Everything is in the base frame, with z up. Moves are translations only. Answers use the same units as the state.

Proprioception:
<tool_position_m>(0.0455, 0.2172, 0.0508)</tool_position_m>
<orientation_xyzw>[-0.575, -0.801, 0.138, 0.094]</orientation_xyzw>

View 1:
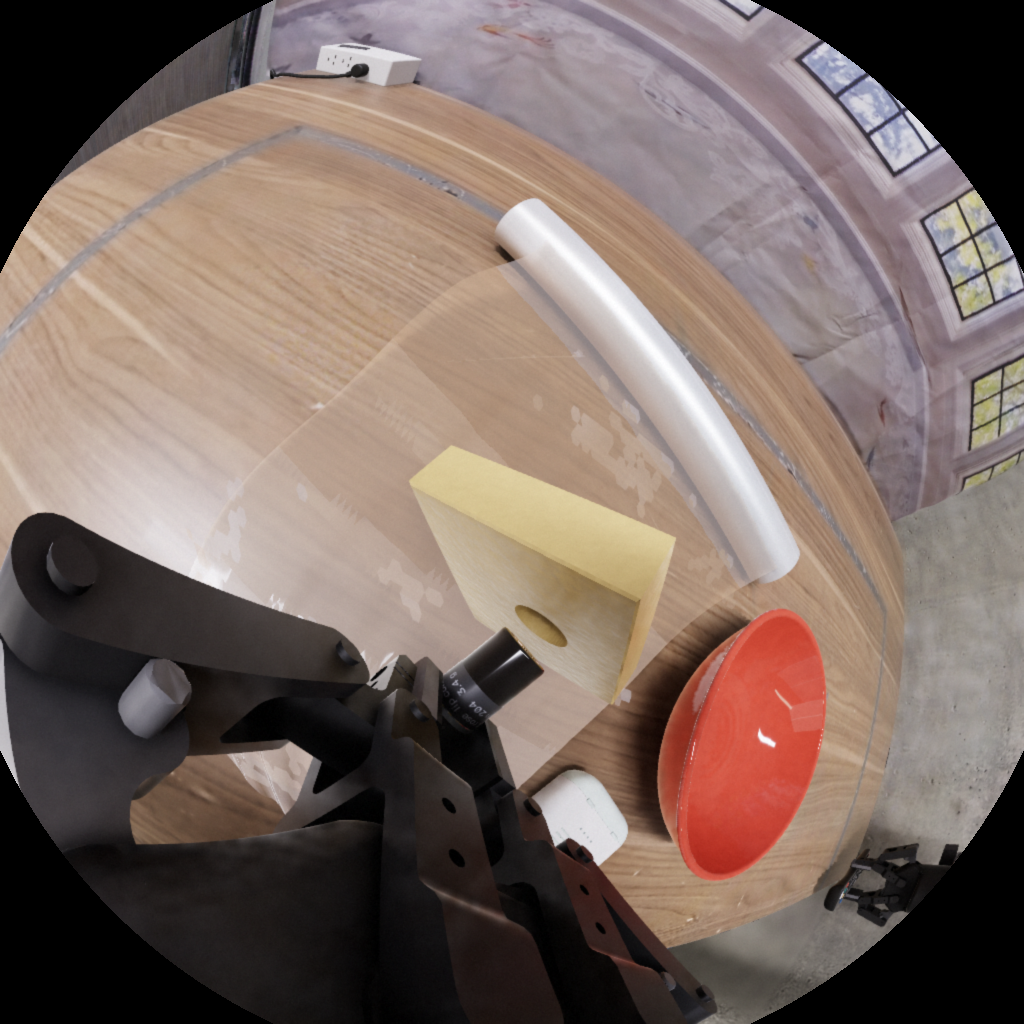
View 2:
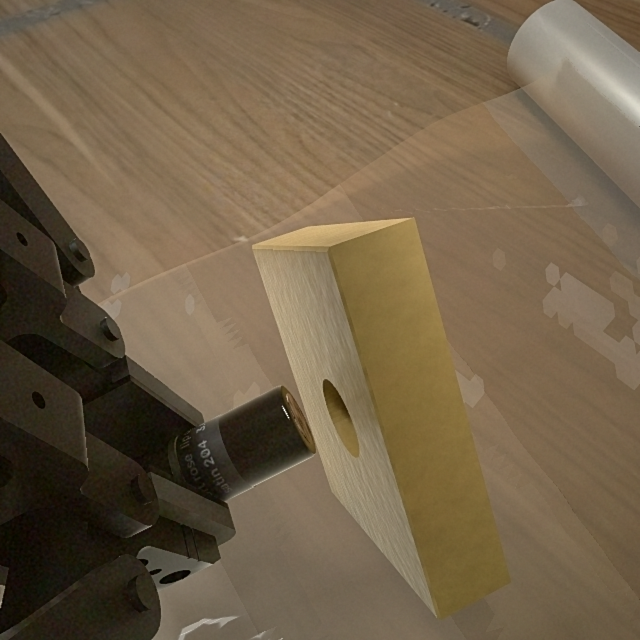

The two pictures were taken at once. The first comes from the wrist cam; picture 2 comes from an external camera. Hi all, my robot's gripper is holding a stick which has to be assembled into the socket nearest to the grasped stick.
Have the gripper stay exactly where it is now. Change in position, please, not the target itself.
(0.0000, 0.0000, 0.0000)
